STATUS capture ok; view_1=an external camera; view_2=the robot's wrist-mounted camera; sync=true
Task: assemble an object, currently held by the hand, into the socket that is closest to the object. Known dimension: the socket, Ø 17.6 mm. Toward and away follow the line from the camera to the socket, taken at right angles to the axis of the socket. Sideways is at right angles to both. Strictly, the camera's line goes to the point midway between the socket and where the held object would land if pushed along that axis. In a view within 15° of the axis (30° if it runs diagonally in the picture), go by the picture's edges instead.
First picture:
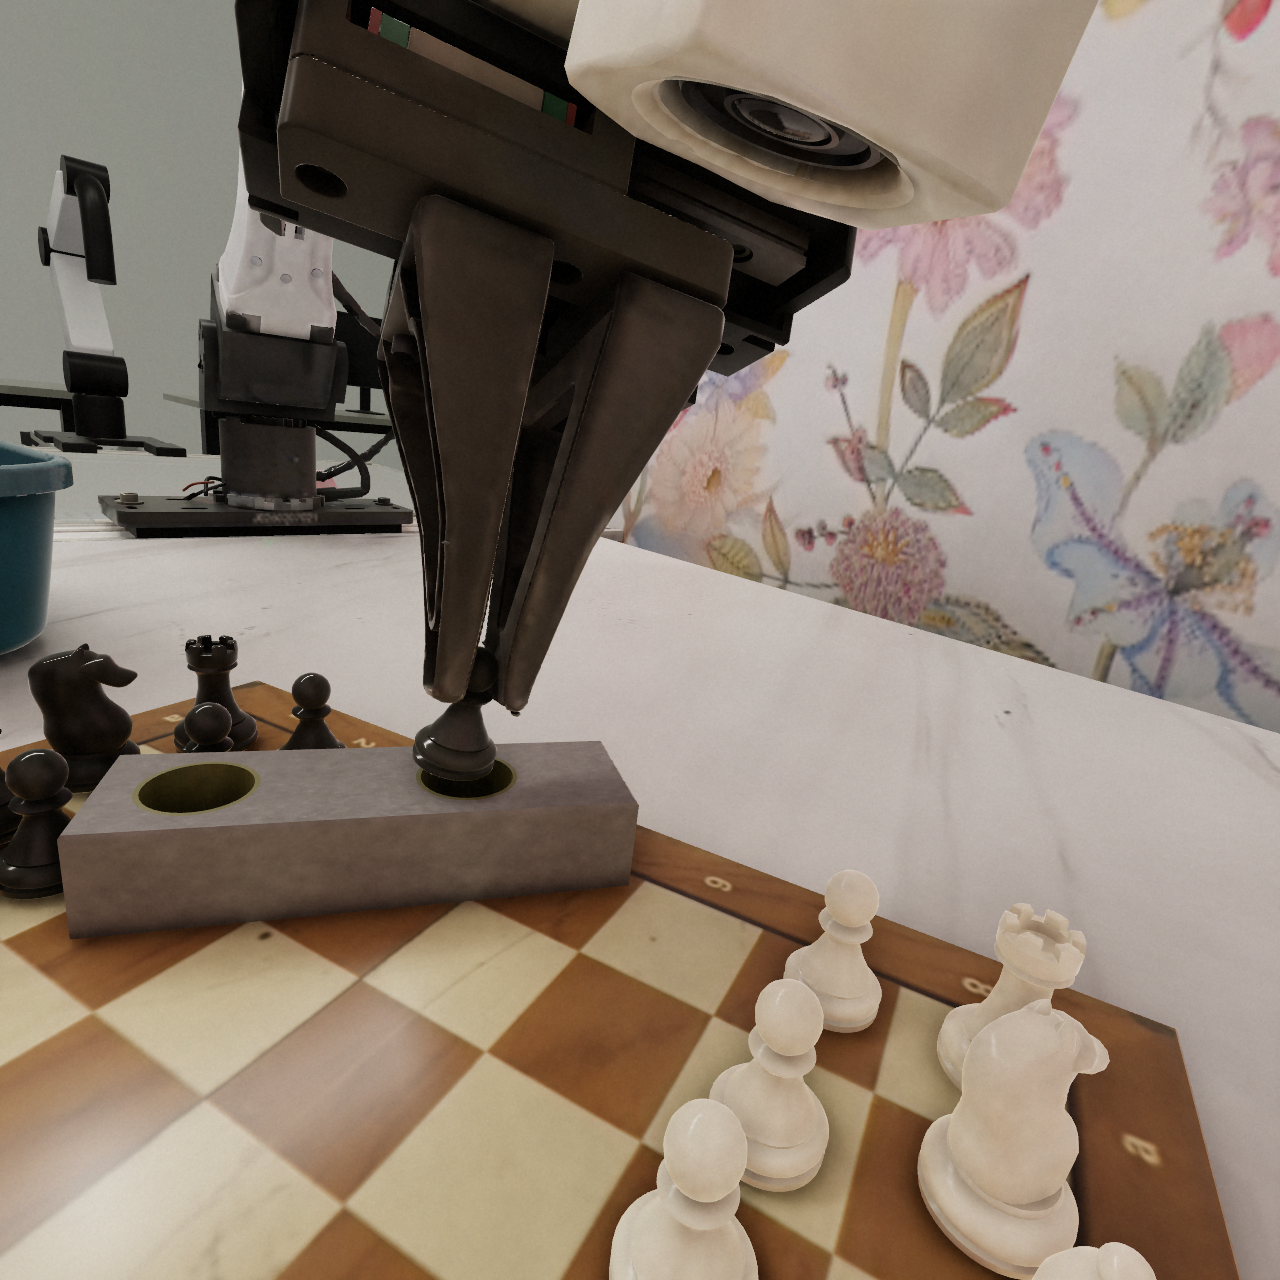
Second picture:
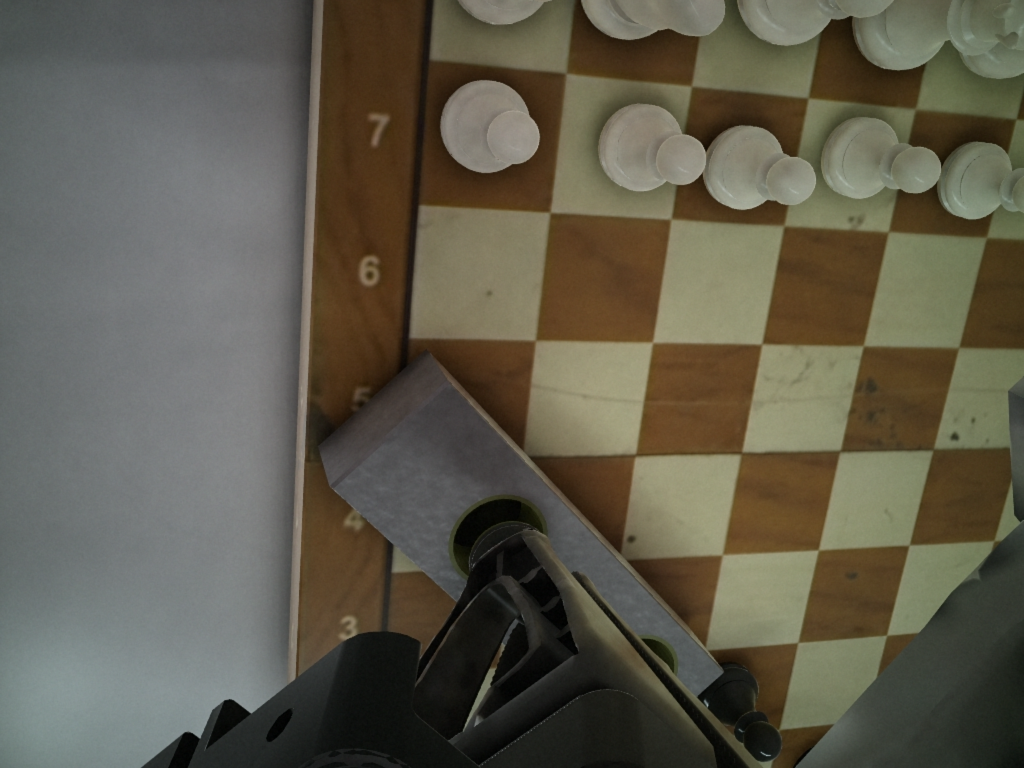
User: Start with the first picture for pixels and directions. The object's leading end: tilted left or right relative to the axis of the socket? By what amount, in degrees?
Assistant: left, 10°
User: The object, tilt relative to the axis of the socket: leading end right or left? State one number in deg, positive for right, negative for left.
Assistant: -10
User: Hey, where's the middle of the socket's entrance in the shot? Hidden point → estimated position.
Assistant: (467, 775)
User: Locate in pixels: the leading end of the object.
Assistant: (452, 760)
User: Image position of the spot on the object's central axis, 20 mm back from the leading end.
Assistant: (476, 667)
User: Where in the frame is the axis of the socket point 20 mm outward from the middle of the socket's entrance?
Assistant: (472, 680)
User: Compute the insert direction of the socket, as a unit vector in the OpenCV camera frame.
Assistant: [-0.11, 0.95, 0.29]
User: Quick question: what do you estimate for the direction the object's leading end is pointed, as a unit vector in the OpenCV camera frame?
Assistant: [-0.29, 0.92, 0.27]
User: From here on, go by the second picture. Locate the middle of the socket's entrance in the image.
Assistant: (498, 541)
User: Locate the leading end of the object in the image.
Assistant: (509, 560)
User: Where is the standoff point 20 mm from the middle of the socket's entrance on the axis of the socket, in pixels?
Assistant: (530, 596)
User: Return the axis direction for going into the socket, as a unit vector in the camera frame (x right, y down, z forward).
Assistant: [-0.28, -0.33, 0.90]
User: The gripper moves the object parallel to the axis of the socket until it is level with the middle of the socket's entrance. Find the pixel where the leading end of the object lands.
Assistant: (505, 553)
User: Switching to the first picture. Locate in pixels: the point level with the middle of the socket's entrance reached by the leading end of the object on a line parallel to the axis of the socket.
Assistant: (452, 774)
